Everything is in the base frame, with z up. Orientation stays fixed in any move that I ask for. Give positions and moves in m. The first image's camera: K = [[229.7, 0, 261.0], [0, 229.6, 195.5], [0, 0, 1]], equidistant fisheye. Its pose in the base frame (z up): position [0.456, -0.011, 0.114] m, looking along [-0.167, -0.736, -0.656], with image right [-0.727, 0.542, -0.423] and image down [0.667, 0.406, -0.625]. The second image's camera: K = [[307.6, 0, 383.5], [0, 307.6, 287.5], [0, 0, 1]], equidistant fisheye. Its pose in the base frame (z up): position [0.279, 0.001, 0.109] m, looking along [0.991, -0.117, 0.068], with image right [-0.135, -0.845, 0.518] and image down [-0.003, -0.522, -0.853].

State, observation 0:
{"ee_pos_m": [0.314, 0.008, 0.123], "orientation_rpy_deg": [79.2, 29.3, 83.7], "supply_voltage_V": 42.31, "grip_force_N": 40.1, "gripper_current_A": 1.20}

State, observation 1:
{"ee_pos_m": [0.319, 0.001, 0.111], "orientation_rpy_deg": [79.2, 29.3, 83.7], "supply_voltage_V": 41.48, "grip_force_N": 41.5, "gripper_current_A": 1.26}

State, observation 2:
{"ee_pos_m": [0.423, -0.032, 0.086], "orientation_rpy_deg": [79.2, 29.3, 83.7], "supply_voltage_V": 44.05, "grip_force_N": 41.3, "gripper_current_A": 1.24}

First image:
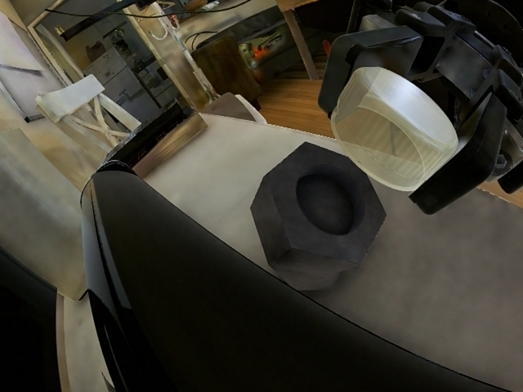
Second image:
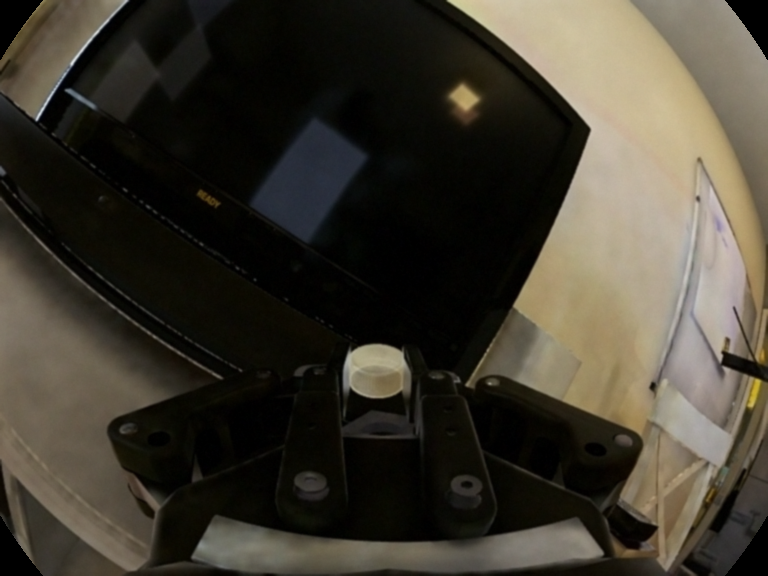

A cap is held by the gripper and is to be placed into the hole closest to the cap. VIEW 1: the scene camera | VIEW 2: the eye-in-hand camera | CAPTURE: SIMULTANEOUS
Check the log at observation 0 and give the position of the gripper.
[0.314, 0.008, 0.123]

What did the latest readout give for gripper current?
1.24 A

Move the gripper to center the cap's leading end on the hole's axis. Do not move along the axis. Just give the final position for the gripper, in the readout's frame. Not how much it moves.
[0.417, -0.032, 0.084]
